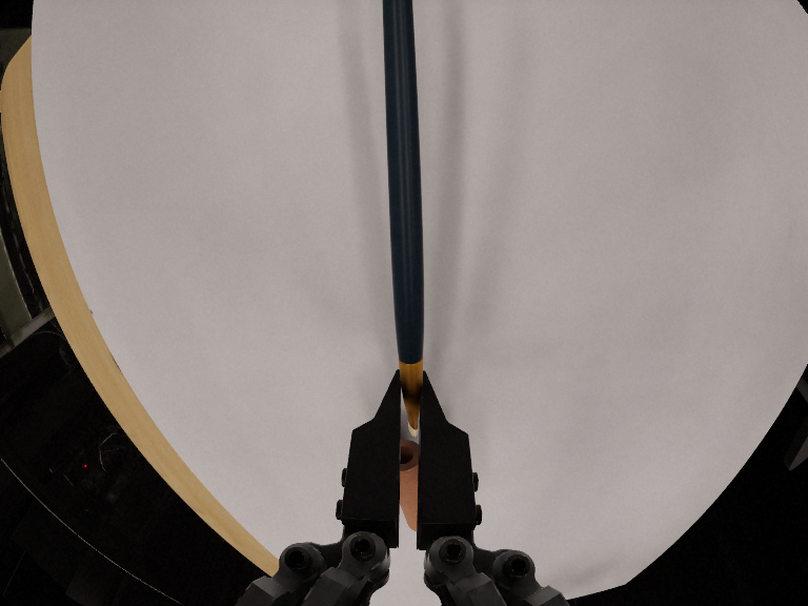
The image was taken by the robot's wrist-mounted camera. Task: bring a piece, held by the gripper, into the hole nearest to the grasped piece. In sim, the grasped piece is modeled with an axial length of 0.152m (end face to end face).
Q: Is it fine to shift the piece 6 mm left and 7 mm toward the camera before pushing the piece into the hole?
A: Not yet. Tilt the piece's back end 6 degrees left and 9 degrees away from the camera, pivoting on its leading end. Then make that move, and slide it straight in.
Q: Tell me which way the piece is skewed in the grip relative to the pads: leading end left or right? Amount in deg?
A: Right, 2 degrees
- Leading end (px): [413, 434]
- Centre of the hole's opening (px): [402, 454]
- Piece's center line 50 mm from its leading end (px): [410, 341]
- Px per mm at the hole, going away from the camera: 2.0
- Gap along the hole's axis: 2 mm
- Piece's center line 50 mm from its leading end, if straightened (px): [388, 328]
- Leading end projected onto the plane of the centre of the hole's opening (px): [414, 438]
